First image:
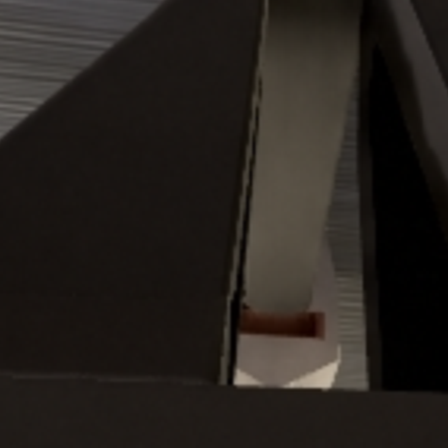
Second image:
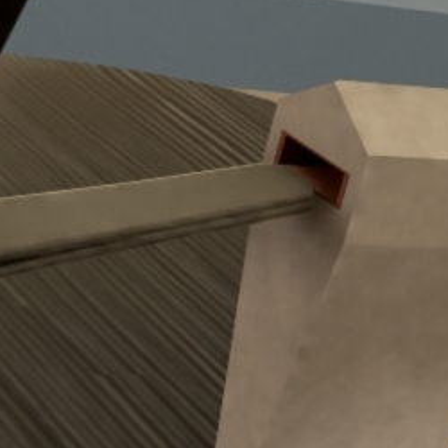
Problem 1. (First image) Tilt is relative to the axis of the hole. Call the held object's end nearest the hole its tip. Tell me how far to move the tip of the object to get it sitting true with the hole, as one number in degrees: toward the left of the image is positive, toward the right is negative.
5°

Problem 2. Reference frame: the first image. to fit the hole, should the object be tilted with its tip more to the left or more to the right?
left

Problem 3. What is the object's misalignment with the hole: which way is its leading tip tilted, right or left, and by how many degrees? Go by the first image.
Right, 5 degrees

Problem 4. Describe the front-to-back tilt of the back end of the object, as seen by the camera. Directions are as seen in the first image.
Leaning away from the camera

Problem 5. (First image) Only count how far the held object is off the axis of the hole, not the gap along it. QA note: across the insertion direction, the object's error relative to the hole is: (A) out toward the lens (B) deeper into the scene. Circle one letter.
B

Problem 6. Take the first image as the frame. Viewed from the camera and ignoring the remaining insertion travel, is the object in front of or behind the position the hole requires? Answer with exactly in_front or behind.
behind

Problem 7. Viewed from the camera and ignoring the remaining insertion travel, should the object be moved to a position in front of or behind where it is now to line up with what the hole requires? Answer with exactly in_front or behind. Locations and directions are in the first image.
in_front
